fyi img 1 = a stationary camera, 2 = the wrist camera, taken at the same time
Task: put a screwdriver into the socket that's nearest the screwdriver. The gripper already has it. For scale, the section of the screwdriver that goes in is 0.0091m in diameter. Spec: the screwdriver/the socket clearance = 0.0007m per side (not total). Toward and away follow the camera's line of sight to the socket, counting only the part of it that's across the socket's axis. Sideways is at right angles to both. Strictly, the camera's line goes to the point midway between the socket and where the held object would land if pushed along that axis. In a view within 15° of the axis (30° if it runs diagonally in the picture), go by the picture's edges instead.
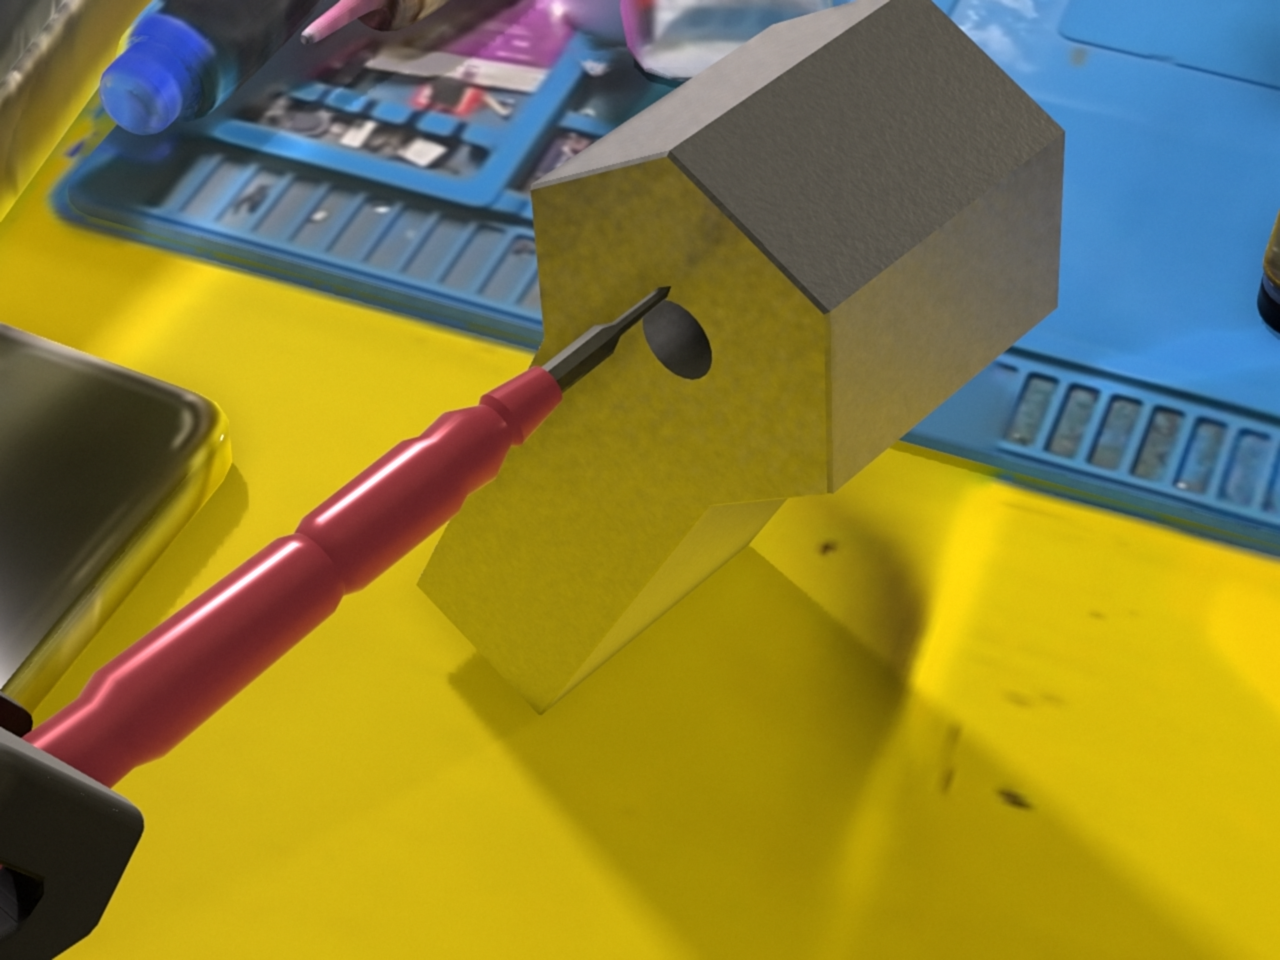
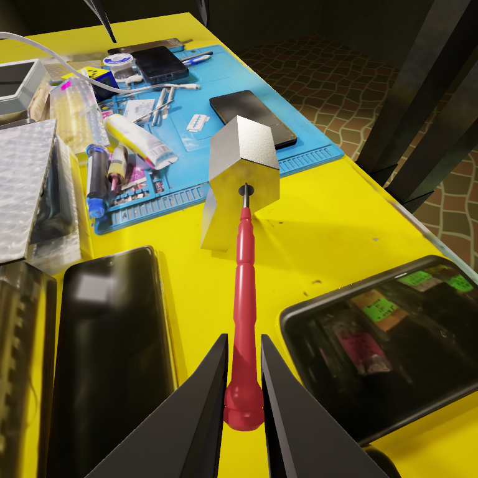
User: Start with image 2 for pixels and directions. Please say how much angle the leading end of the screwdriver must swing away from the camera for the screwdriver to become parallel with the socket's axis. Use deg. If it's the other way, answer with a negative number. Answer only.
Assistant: 9
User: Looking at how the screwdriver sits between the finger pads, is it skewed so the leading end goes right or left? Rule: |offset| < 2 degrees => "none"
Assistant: none
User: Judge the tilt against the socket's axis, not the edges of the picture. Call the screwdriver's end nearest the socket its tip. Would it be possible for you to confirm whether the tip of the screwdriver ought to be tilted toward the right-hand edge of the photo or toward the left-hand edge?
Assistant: It ought to be tilted toward the left-hand edge.
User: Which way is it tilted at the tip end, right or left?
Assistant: right
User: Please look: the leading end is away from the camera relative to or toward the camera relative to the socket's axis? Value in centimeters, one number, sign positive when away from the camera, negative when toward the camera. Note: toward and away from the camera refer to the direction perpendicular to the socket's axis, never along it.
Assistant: -0.89
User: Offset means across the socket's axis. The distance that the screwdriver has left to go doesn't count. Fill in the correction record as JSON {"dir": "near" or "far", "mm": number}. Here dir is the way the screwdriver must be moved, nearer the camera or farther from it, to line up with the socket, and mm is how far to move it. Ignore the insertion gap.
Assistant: {"dir": "far", "mm": 8.9}
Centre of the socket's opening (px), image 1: [677, 339]
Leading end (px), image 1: [671, 285]
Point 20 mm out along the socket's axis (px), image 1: [563, 424]
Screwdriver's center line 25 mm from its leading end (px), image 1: [514, 410]
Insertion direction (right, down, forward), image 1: [0.65, -0.50, 0.58]
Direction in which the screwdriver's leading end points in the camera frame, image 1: [0.70, -0.58, 0.42]
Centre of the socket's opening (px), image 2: [246, 190]
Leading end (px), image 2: [246, 182]
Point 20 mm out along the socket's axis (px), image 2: [248, 214]
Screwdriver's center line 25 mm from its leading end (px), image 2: [245, 217]
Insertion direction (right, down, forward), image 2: [-0.05, -0.83, 0.55]
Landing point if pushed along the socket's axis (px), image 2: [246, 180]
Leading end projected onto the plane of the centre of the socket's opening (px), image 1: [680, 279]
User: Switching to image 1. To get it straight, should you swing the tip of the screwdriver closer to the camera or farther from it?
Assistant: farther
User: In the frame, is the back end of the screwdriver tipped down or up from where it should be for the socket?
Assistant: down
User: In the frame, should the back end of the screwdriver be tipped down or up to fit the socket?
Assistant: up
